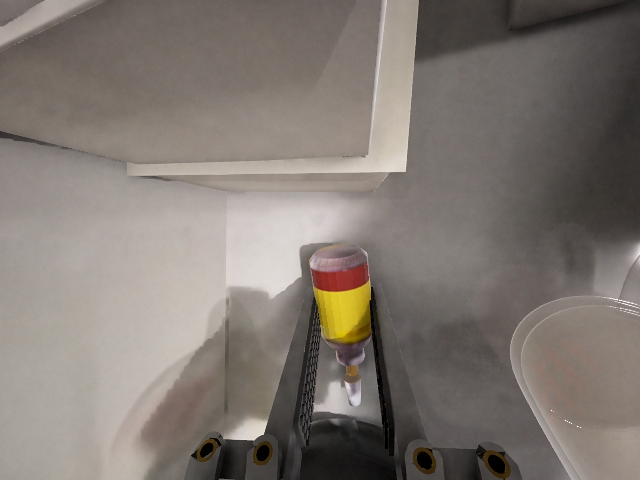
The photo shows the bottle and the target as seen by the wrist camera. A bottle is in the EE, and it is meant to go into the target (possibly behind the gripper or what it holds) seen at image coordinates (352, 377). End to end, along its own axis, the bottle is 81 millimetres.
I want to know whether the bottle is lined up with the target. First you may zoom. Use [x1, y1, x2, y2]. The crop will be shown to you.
[300, 310, 400, 410]
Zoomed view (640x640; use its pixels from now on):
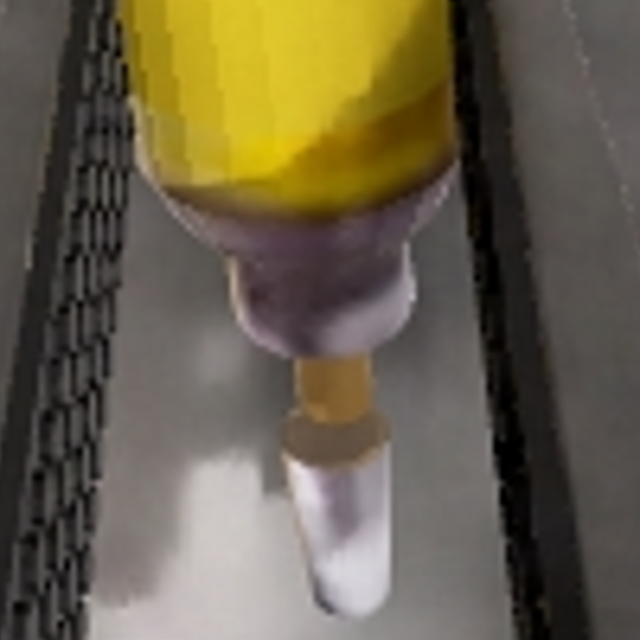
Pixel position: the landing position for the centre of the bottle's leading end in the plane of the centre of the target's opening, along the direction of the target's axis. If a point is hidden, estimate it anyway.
(337, 403)
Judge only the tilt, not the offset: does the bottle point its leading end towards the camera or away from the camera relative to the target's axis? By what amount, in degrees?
7° away
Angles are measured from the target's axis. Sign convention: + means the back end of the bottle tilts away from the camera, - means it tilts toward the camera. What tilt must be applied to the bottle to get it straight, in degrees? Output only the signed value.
+7
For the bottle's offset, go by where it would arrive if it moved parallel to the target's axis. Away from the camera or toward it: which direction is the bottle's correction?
Toward the camera.
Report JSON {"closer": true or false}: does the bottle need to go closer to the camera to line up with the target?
{"closer": true}
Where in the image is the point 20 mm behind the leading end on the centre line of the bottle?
(314, 220)
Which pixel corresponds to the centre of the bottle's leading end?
(336, 395)
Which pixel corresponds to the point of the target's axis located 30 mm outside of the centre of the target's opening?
(303, 138)
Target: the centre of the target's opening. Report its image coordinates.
(333, 433)
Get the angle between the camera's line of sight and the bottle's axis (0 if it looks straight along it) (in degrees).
48
